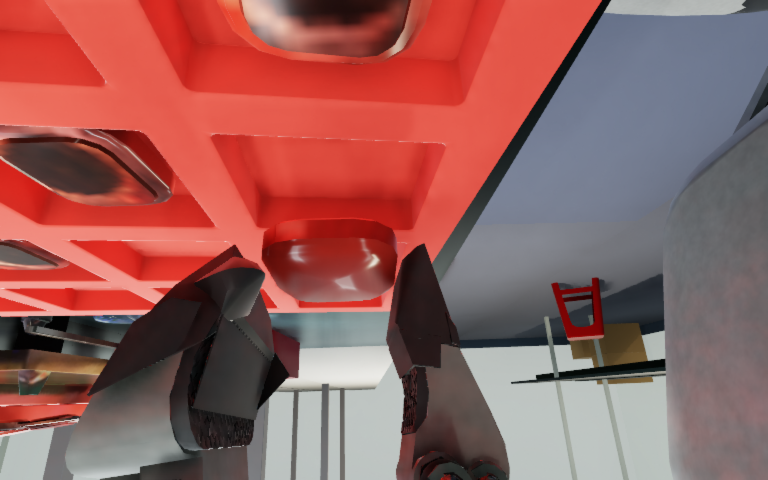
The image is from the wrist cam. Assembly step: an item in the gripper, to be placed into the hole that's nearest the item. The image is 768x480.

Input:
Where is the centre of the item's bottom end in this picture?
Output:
[333, 248]
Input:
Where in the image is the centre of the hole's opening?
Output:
[335, 194]
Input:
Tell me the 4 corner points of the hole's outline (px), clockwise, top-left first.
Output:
[208, 135], [451, 141], [412, 230], [256, 230]
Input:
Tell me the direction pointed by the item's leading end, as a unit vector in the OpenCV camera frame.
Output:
[-0.04, -0.89, 0.45]
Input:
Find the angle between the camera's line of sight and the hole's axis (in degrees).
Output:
63°
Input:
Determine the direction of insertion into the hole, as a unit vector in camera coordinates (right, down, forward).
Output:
[-0.04, -0.93, 0.35]
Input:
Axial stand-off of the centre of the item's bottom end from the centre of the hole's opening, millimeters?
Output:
15 mm
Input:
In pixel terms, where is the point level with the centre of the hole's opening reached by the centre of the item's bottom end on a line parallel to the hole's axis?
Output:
[334, 198]
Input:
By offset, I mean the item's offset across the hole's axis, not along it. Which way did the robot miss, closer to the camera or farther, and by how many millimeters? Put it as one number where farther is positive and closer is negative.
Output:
+3 mm
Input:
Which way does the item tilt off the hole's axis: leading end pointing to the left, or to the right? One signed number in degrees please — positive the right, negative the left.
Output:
0
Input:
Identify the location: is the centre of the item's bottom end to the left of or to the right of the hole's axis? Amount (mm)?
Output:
0 mm
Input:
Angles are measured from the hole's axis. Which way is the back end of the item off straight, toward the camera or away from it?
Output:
Toward the camera, by 6°.
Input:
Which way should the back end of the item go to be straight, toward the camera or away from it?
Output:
Away from the camera, by 6°.
